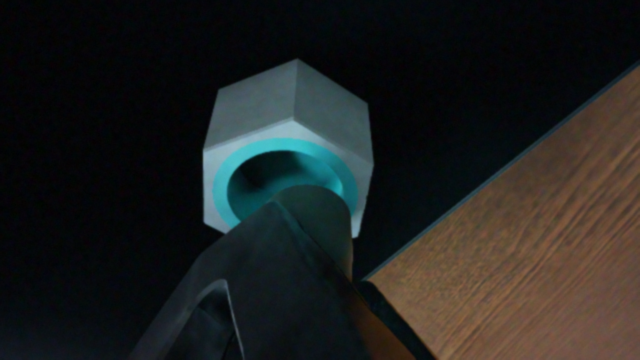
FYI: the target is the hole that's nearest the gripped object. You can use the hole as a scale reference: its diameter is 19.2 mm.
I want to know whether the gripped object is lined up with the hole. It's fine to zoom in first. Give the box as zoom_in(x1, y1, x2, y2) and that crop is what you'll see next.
zoom_in(140, 40, 450, 350)
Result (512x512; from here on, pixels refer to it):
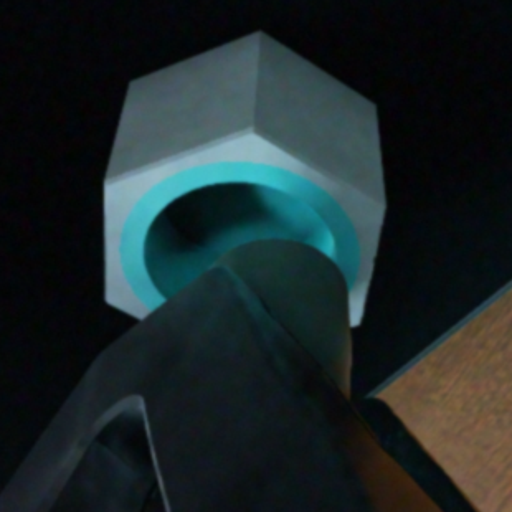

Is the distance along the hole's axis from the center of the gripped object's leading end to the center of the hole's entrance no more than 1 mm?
no
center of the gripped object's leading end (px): (275, 294)
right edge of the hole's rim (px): (336, 264)
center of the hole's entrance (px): (239, 259)

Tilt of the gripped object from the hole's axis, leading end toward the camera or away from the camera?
away

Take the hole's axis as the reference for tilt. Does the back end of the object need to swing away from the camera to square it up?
Yes
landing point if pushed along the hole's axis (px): (276, 260)
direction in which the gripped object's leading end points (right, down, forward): [0.01, -0.57, 0.82]
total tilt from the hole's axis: 4.8°
